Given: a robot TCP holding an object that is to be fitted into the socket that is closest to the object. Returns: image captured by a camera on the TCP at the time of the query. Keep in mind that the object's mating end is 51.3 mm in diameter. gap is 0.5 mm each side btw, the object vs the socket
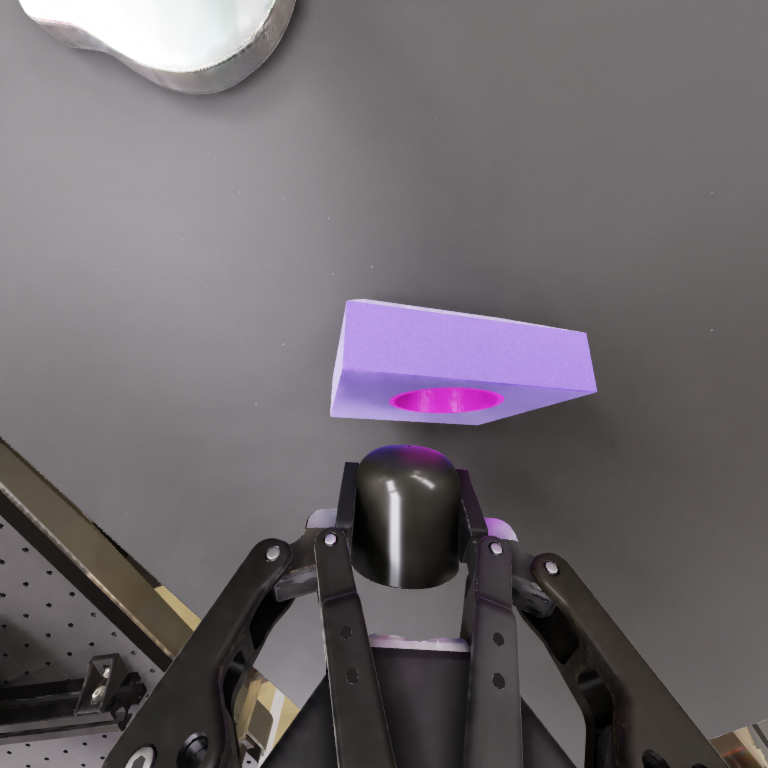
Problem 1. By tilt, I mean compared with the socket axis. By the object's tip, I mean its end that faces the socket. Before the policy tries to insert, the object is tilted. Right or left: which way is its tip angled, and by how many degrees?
Right, 3 degrees
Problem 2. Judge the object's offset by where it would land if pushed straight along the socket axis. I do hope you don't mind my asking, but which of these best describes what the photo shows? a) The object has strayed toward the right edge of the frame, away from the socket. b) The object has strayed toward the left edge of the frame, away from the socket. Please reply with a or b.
b
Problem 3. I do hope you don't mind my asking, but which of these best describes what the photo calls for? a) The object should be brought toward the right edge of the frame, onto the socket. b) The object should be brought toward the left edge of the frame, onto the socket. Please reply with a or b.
a
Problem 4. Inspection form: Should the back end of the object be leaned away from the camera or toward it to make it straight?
The back end should be leaned 11° toward the camera.
